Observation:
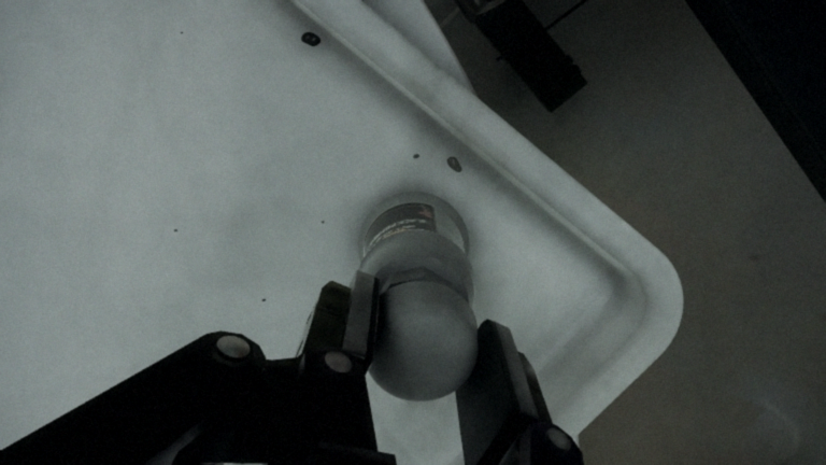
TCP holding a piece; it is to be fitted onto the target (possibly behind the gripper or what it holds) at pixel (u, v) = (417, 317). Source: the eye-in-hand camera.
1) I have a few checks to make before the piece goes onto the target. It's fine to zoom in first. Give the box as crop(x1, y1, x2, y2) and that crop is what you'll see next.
crop(340, 220, 530, 410)
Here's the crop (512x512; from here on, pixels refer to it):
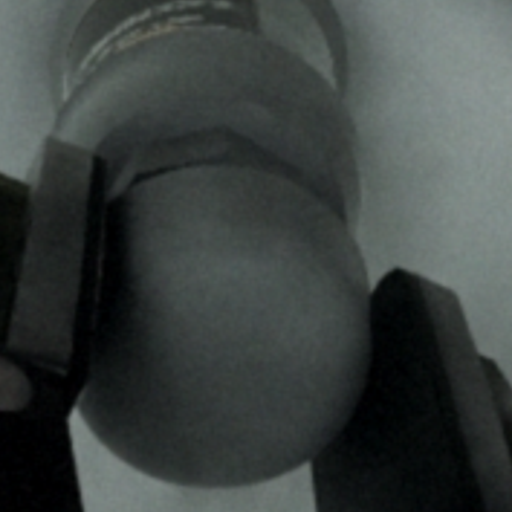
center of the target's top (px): (207, 263)
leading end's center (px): (213, 307)
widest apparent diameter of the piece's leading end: 314 px
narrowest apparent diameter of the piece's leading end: 272 px
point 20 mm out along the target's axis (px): (212, 357)
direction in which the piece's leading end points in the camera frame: [-0.04, -0.35, 0.94]
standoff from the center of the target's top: 10 mm
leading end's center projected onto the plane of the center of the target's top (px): (211, 265)
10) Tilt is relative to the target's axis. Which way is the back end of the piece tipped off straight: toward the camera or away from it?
The back end is tipped away from the camera.
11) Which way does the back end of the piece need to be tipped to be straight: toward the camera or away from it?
The back end needs to be tipped toward the camera.
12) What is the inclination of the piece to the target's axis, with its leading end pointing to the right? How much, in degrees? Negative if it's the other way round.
-1
